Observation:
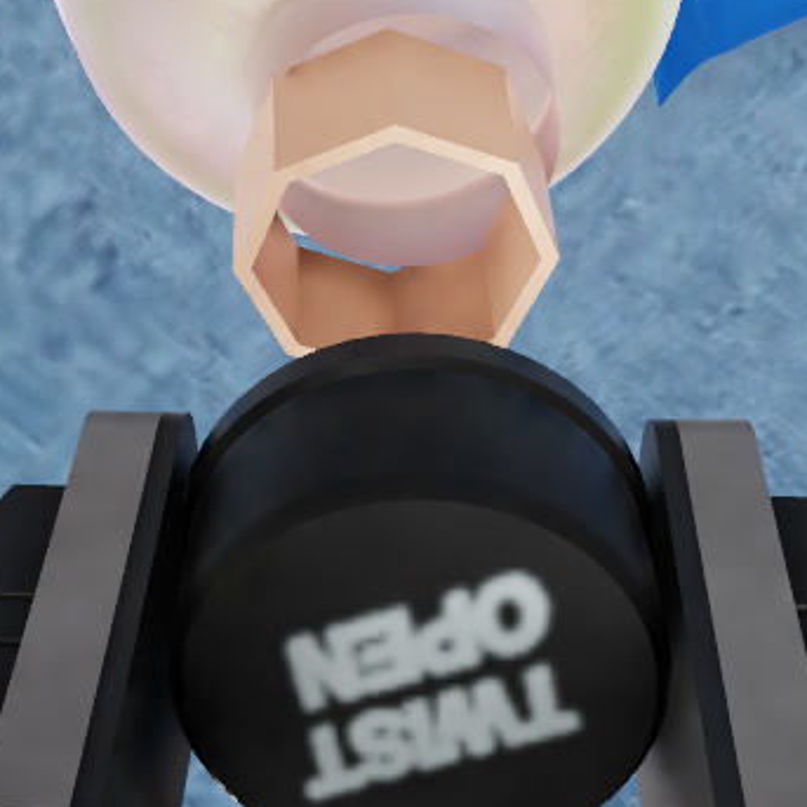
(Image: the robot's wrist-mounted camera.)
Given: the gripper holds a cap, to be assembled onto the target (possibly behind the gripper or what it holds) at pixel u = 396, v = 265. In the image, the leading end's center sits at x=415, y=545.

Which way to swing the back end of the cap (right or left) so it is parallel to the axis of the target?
right
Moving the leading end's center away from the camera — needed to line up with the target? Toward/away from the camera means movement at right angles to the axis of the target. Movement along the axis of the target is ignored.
yes
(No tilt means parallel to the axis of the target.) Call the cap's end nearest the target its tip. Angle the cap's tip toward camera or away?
toward
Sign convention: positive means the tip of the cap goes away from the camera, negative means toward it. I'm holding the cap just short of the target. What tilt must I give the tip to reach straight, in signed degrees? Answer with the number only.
-16
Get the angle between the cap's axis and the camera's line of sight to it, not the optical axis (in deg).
34°
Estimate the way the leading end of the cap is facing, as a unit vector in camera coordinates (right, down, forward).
[0.03, -0.57, 0.82]
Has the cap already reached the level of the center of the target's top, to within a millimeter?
no
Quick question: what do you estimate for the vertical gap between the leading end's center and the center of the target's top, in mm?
33.7 mm
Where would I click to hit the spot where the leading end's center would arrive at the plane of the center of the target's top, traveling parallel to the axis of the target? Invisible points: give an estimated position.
x=393, y=237
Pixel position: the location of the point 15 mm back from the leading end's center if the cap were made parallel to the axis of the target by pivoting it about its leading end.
x=427, y=722
